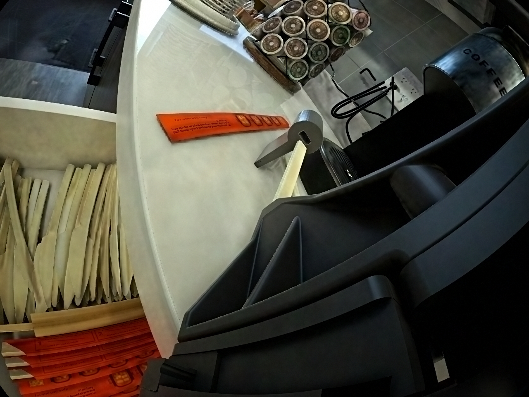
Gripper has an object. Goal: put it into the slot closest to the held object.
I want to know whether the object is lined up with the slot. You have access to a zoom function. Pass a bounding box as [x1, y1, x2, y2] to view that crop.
[240, 100, 340, 200]
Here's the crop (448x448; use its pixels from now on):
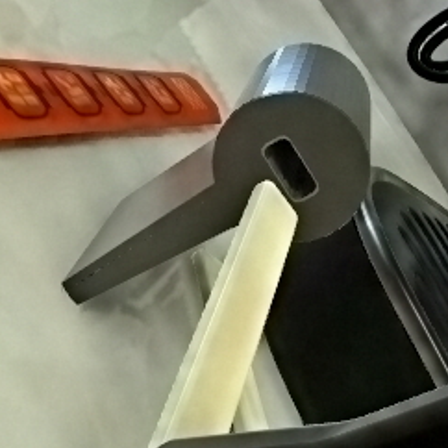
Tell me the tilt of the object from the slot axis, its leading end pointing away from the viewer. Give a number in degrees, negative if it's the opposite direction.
-15
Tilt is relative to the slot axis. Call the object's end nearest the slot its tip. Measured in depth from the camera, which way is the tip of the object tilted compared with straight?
Toward the camera
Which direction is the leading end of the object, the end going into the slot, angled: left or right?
right
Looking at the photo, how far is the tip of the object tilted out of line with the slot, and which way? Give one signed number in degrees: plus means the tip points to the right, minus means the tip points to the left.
2°
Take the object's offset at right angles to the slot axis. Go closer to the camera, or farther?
Closer.
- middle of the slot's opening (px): (290, 169)
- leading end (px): (278, 198)
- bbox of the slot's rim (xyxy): [260, 135, 319, 202]
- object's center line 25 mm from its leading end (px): (245, 288)
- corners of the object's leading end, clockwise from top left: (254, 182), (271, 173), (301, 214), (284, 222)
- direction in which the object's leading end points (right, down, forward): [0.32, -0.71, 0.63]
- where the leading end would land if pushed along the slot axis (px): (282, 183)
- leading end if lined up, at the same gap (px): (286, 183)
